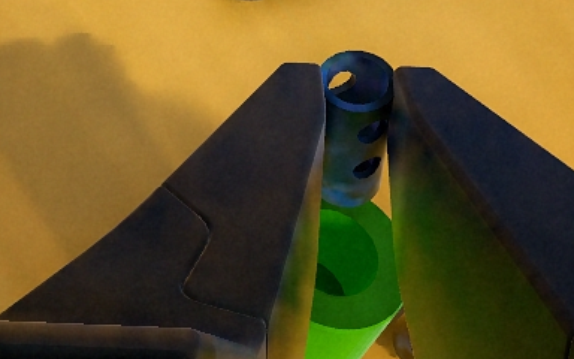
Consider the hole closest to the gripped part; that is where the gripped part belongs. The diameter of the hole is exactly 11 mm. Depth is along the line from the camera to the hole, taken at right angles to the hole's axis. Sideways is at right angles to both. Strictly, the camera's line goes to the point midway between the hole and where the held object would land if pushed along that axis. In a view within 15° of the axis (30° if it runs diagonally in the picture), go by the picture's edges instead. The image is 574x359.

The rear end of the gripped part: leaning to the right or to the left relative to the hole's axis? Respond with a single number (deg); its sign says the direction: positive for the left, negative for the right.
13.3
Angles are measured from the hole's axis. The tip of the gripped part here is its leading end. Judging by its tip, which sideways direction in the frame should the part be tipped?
Left
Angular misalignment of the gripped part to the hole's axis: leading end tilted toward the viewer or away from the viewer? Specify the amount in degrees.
Away, 8.3 deg
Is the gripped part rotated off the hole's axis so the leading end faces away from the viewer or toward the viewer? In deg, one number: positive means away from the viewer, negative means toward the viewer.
8.3
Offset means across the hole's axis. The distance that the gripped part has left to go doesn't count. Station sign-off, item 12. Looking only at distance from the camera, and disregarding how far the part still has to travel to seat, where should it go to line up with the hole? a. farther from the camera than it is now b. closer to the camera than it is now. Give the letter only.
b
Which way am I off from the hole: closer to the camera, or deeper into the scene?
Deeper into the scene.
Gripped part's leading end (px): (345, 178)
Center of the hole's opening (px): (332, 251)
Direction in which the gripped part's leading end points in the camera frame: [-0.01, 0.70, 0.72]
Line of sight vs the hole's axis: 37.0 deg
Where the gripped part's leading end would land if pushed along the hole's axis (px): (338, 190)
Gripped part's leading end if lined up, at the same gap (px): (340, 240)
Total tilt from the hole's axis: 15.6 deg
